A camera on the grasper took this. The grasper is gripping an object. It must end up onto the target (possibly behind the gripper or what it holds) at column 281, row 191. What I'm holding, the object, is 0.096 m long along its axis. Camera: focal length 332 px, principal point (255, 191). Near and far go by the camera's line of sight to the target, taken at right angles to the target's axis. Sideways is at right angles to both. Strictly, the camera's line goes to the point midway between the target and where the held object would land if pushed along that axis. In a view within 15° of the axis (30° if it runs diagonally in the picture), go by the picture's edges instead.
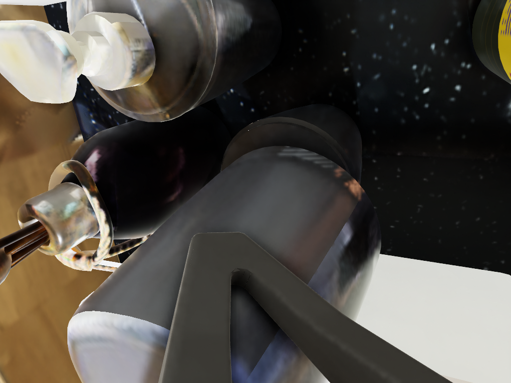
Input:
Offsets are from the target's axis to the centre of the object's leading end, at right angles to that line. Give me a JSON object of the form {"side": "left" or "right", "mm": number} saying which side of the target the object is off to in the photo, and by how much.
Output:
{"side": "right", "mm": 14}

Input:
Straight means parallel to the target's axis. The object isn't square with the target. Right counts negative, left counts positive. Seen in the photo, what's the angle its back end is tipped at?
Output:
2°

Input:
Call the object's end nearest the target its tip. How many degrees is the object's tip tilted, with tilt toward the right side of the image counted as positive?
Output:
2°
